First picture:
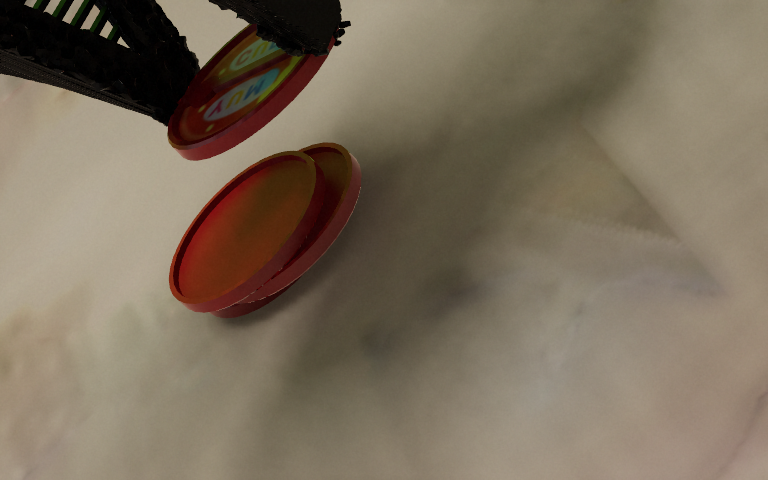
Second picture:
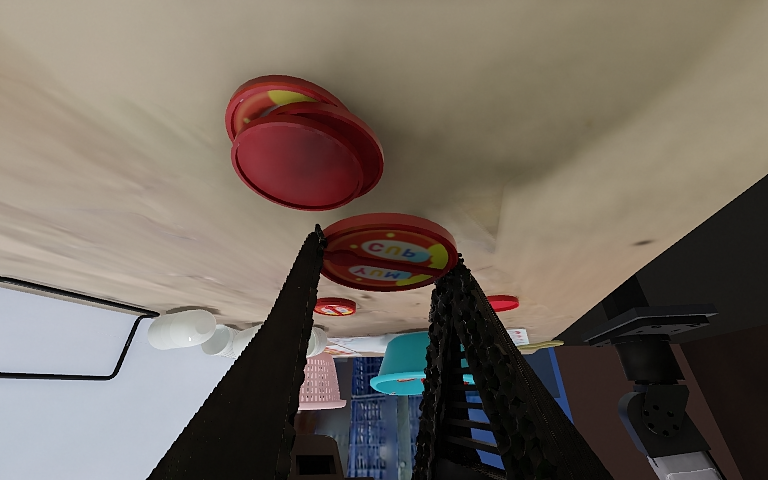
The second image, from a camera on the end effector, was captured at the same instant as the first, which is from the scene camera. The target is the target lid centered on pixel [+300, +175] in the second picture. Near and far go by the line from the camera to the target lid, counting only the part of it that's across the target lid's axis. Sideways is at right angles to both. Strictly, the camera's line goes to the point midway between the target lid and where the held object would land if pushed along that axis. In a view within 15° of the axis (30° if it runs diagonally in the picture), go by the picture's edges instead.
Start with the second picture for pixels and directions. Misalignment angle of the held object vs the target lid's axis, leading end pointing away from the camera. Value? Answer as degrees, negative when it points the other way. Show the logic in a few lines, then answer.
If it were straight, the held object would be seen about 65° from end-on
It's seen about 61° from end-on
Its back end leans 65 - 61 = 4° toward the camera, so its leading end points away from the camera
So: 4

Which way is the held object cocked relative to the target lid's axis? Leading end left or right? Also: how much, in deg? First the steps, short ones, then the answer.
Leading end at [384, 255]
10 mm back along its center line: [384, 281]
If it were straight, that would be at [384, 282]
The difference has a component of 0.2 px left
At about 2.91 px/mm, that's 0.2 / 2.91 = 0.1 mm
Its back end leans asin(0.1 / 10) = 1° that way, so its leading end points right
So: Right, 1°

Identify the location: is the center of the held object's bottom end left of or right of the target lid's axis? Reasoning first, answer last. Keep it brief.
Leading end at [384, 255], target lid at [300, 175]
Gap along the axis ≈ 32.5 mm
Pushed straight on, it lands at [385, 183]
Its miss has a component of 85.6 px right
Scale that way ≈ 2.5 px/mm
Offset = 85.6 / 2.5 = 34.2 mm
So: Right
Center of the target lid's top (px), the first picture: [241, 225]
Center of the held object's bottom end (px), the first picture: [257, 82]
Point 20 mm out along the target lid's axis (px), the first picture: [188, 176]
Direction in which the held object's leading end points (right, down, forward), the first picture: [0.61, 0.65, 0.45]
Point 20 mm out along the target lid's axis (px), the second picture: [291, 217]
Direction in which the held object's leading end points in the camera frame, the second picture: [0.00, -0.85, 0.53]
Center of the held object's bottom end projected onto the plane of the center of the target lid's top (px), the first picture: [343, 169]

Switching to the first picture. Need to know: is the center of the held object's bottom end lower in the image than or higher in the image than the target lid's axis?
Higher
